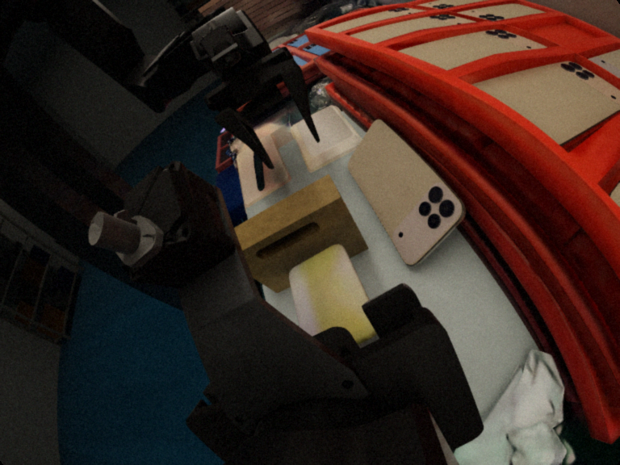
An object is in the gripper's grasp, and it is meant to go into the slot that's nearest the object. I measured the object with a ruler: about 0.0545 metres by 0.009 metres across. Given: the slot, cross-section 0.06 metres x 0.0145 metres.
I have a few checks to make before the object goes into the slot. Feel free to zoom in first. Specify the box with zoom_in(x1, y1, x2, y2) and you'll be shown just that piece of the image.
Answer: zoom_in(220, 180, 410, 370)
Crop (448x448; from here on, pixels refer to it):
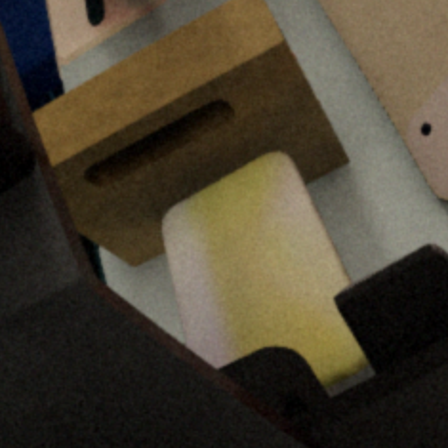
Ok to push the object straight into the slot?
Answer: No. Swing the object's tail end 12° away from the viewer, pivoting on its leading end. Move the object 1.85 cm to the left and 1.76 cm toward the viewer. Then slide it straight in.
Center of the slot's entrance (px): (157, 145)
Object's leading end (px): (222, 183)
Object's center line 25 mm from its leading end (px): (238, 232)
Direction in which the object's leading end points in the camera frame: [-0.21, -0.58, 0.79]
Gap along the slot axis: 1.21 cm
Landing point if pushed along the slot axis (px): (214, 158)
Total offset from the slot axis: 2.56 cm
